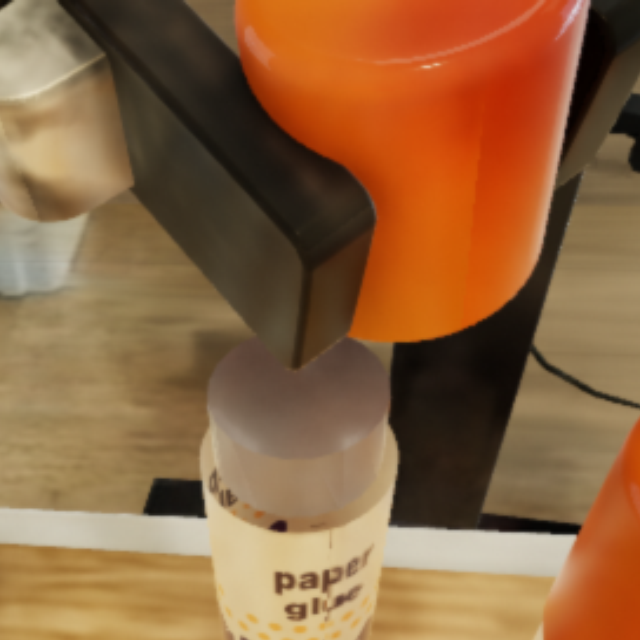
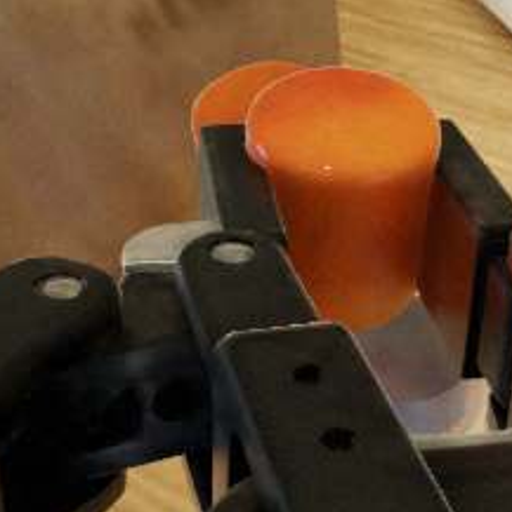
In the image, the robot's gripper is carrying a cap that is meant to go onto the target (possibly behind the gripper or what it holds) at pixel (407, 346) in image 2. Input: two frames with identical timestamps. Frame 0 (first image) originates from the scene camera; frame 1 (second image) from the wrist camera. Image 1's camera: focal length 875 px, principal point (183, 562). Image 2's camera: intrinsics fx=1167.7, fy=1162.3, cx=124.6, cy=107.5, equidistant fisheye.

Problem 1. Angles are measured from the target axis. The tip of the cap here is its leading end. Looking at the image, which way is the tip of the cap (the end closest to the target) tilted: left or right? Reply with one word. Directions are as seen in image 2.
left
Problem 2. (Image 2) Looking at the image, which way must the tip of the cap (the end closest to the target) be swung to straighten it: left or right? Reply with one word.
right
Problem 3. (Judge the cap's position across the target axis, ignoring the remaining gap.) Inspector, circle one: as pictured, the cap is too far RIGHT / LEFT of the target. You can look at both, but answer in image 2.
Left
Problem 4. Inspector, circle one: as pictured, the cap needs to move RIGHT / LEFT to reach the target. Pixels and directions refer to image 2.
Right
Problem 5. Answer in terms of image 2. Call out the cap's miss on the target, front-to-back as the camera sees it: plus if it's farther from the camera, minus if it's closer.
+2.1 mm
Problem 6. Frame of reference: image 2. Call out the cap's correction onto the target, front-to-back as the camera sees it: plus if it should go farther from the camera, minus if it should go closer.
-2.1 mm
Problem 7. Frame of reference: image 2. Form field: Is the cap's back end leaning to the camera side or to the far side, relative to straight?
The back end leans 5° to the far side.
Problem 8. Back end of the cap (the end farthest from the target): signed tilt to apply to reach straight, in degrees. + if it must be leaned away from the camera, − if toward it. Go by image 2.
-5°
